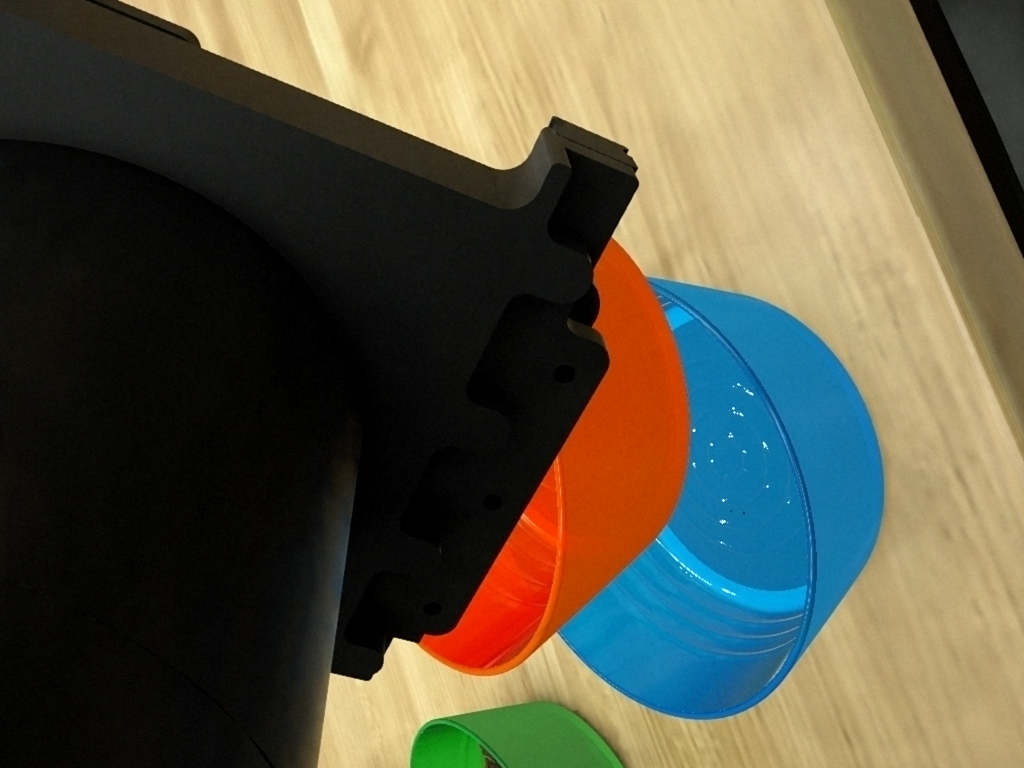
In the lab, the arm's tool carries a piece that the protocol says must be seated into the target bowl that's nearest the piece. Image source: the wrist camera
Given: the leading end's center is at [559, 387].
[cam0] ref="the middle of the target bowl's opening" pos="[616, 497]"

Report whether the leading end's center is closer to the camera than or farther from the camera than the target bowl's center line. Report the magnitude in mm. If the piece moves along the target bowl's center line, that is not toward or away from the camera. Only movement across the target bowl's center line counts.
2.7 mm farther

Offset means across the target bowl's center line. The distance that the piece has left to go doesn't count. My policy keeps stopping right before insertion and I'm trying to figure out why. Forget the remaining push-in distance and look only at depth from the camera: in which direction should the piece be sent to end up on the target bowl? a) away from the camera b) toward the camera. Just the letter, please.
b

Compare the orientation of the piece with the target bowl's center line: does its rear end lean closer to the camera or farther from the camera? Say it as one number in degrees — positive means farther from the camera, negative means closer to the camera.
+1

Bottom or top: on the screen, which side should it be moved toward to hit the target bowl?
bottom

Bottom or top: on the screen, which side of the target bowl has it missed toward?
top
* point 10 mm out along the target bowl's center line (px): [588, 508]
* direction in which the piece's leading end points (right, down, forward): [0.80, -0.22, 0.56]
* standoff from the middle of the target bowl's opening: 4.4 mm
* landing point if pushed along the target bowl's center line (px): [572, 383]
